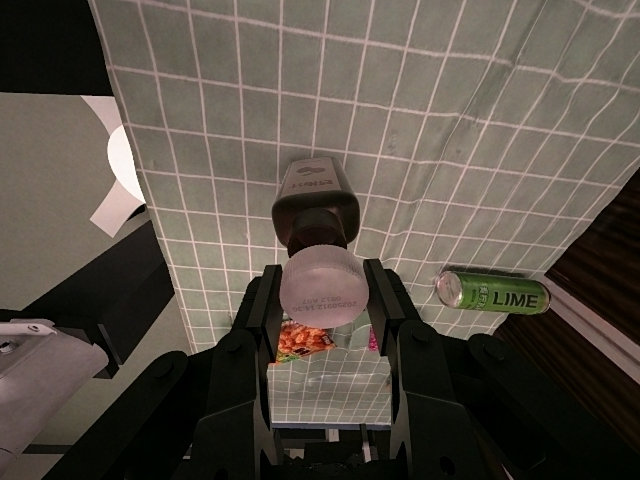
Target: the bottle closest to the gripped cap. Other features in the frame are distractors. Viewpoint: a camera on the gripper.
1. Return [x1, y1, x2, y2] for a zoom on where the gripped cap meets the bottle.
[270, 200, 390, 320]
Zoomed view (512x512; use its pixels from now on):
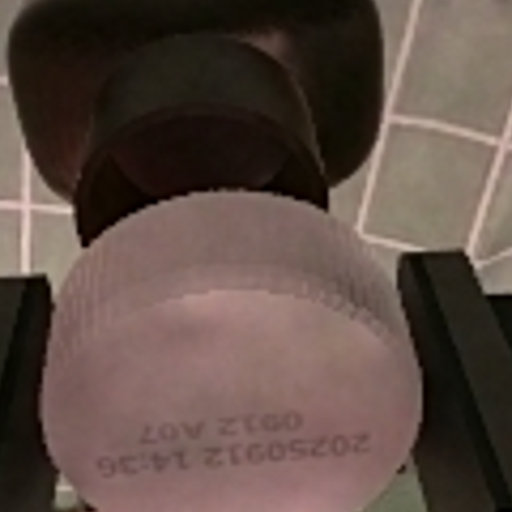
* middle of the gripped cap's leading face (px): (227, 333)
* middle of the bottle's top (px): (202, 216)
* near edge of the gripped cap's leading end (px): (222, 187)
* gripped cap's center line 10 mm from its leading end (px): (230, 394)
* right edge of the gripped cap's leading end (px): (400, 325)
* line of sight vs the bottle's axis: 35 degrees
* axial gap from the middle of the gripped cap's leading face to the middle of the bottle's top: 18.7 mm
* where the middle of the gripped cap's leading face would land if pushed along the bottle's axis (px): (222, 240)

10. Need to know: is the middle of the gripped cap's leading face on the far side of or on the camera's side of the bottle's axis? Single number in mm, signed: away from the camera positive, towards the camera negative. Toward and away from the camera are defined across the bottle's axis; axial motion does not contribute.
4.2

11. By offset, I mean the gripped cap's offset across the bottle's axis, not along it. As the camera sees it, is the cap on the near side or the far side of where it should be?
the far side

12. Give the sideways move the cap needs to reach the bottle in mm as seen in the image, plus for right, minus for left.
-2.6 mm

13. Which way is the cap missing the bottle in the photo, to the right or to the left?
It's missing it to the right.
